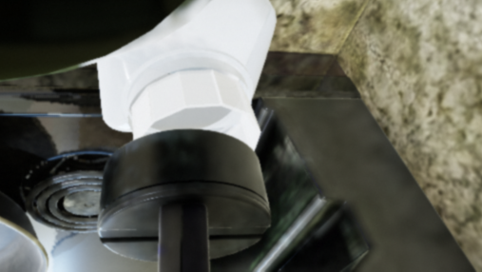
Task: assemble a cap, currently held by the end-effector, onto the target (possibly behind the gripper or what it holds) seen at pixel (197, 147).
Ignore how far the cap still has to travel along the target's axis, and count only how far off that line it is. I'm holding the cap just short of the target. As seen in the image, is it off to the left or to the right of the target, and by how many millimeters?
To the left, 7.5 mm

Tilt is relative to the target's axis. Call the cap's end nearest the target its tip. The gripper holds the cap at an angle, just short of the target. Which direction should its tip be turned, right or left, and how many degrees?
Left, 5 degrees

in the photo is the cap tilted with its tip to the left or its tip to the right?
right

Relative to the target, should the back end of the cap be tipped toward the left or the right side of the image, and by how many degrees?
Toward the right side, 5 degrees
